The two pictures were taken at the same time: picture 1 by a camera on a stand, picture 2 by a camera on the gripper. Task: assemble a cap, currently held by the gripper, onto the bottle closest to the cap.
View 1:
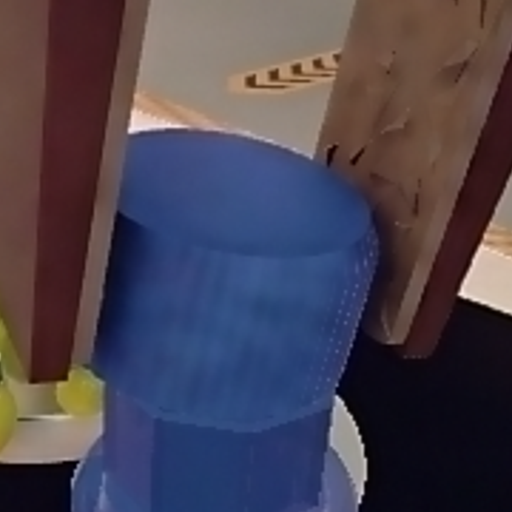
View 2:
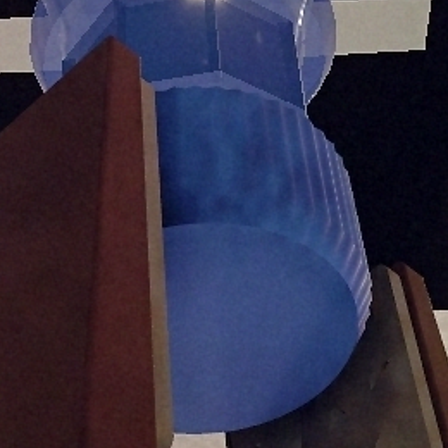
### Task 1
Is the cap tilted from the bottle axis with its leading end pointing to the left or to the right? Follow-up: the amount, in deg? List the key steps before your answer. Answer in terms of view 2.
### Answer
Leading end at x=193, y=212
10 mm back along its center line: x=199, y=286
If it were straight, that would be at x=198, y=296
The difference has a component of 0.8 px to the right
At about 11.04 px/mm, that's 0.8 / 11.04 = 0.1 mm
Its back end leans asin(0.1 / 10) = 1° that way, so its leading end points to the left
So: left, 1°

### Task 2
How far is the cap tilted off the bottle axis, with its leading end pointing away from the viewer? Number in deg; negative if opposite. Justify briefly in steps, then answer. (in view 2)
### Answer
If it were straight, the cap would be seen about 50° from end-on
It's seen about 43° from end-on
Its back end leans 50 - 43 = 7° toward the viewer, so its leading end points away from the viewer
So: 7

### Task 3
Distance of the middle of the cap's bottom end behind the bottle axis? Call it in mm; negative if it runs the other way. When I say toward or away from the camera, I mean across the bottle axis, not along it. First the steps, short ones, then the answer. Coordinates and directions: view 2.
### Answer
View 2: leading end at x=193, y=212, bottle at x=190, y=163
View 1: leading end at x=200, y=329, bottle at x=224, y=366
Let g be the gap along the axis, d the offset away from view 2's camera, and s the offset to the right in view 2
s ≈ 0.0 mm
In view 2 it looks 4.6 mm out along the axis: 0.75 g + 0.67 d = 4.6
In view 1 it looks -2.8 mm across the axis (right is positive): -0.96 d - 0.28 s = -2.8
Solving: g = 3.5 mm, d = 2.9 mm
So: 2.9

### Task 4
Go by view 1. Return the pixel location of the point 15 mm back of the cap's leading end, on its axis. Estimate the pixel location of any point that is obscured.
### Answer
x=228, y=196

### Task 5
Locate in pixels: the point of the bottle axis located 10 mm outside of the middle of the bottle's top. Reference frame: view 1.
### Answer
x=231, y=279

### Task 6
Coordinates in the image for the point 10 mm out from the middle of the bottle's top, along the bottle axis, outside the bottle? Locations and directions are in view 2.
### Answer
x=196, y=245

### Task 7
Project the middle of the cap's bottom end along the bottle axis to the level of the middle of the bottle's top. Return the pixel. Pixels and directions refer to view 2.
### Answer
x=191, y=183

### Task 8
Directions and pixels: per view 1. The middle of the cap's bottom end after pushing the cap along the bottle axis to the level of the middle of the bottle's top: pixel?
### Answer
x=198, y=360

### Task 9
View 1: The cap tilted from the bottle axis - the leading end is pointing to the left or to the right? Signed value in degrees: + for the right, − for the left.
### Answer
-7

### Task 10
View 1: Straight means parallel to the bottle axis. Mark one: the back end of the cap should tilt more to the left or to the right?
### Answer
left
